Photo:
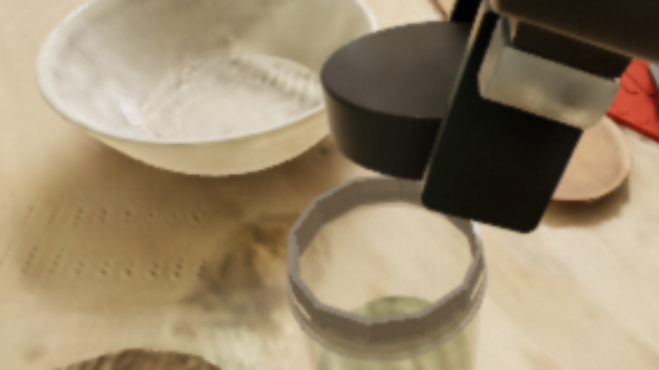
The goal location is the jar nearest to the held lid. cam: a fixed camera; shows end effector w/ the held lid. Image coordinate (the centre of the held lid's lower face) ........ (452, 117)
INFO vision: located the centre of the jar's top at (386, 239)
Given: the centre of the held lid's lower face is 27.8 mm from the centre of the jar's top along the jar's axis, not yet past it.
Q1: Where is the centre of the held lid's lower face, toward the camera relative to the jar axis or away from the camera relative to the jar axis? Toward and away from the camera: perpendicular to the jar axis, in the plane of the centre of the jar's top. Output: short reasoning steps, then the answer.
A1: Bottom at (452, 117), jar at (386, 239)
Gap along the axis ≈ 27.8 mm
Pushed straight on, it lands at (450, 206)
Its miss has a component of 31.0 px away from the camera
Scale that way ≈ 3.24 px/mm
Offset = 31.0 / 3.24 = 9.6 mm
Answer: away
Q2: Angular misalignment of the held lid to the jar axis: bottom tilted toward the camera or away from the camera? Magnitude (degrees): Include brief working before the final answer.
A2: If it were straight, the held lid would be seen about 50° from end-on
It's seen about 63° from end-on
Its back end leans 63 - 50 = 13° away from the camera, so its bottom points toward the camera
Answer: 13 degrees toward
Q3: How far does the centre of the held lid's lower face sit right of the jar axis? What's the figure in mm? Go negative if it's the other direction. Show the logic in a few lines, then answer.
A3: Bottom at (452, 117), jar at (386, 239)
Gap along the axis ≈ 27.8 mm
Pushed straight on, it lands at (450, 206)
Its miss has a component of 64.3 px right
Scale that way ≈ 4.31 px/mm
Offset = 64.3 / 4.31 = 14.9 mm
Answer: 14.9
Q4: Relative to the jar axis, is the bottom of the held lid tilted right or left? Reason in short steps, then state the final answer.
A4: Bottom at (452, 117)
10 mm back along its center line: (450, 73)
If it were straight, that would be at (453, 78)
The difference has a component of 2.6 px left
At about 5.01 px/mm, that's 2.6 / 5.01 = 0.5 mm
Its back end leans asin(0.5 / 10) = 3° that way, so its bottom points right
Answer: right
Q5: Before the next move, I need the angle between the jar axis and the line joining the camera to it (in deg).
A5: 40
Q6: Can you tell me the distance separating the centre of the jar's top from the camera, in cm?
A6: 14.8 cm
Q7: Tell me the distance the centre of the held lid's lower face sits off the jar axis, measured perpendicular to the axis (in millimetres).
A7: 17.7
